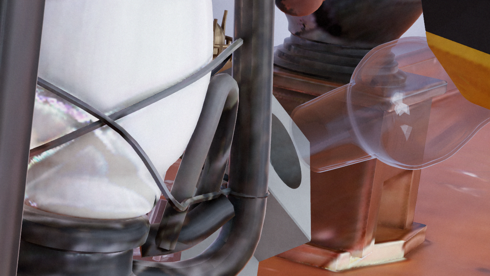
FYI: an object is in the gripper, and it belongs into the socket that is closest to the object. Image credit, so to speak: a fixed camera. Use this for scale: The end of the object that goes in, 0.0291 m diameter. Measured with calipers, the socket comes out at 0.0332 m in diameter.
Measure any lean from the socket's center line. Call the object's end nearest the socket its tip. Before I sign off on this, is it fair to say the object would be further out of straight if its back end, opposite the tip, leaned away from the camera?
No

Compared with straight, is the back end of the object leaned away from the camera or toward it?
Toward the camera

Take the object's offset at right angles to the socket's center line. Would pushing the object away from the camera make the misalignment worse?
Yes

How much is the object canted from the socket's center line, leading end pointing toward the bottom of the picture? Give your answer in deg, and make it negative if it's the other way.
-3

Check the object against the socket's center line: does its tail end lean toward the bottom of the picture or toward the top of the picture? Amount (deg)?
3 degrees down

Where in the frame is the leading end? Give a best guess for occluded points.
[311, 138]

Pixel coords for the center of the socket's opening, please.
[280, 149]

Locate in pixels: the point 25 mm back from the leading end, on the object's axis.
[361, 120]

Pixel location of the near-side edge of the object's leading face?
[292, 146]

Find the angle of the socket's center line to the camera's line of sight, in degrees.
70

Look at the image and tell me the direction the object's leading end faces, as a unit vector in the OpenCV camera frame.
[-0.76, 0.28, 0.59]

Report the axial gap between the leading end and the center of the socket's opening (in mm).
12.8

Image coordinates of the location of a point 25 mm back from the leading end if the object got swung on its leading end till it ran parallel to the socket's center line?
[367, 114]
